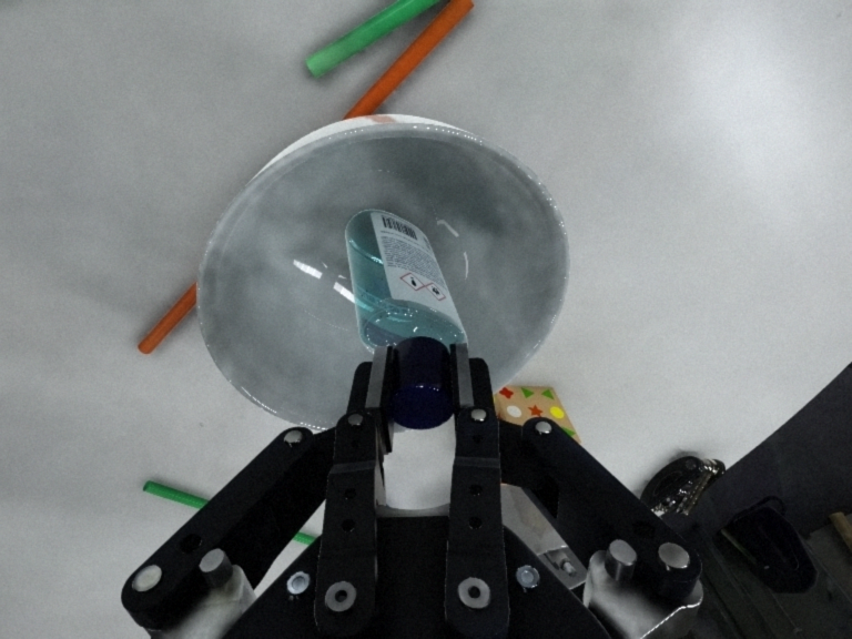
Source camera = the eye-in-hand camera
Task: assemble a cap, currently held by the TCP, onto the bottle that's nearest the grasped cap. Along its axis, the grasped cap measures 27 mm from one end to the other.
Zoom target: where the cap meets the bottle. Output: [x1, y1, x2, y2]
[350, 280, 480, 410]
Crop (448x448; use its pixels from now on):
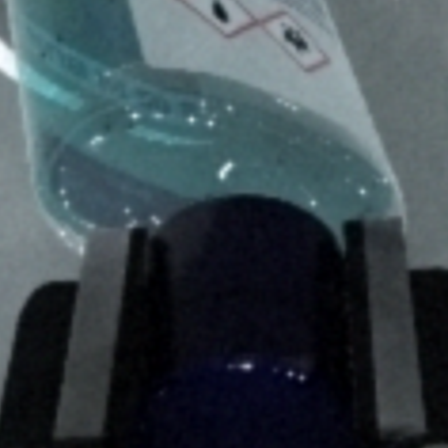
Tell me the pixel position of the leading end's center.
(243, 268)
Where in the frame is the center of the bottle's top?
(236, 237)
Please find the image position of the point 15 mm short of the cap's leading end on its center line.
(243, 364)
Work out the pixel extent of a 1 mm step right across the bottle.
8.4
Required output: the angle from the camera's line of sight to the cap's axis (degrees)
44
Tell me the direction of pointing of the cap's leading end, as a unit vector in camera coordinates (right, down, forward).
[-0.01, -0.64, 0.77]
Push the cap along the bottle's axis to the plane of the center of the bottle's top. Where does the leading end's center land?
(235, 240)
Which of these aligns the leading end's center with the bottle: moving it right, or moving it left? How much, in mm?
0.2 mm right
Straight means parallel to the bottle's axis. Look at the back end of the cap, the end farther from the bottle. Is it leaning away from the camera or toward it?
Toward it
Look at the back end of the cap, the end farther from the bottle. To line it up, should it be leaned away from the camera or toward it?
Away
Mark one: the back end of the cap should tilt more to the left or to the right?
right
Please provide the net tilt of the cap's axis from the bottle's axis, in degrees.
11
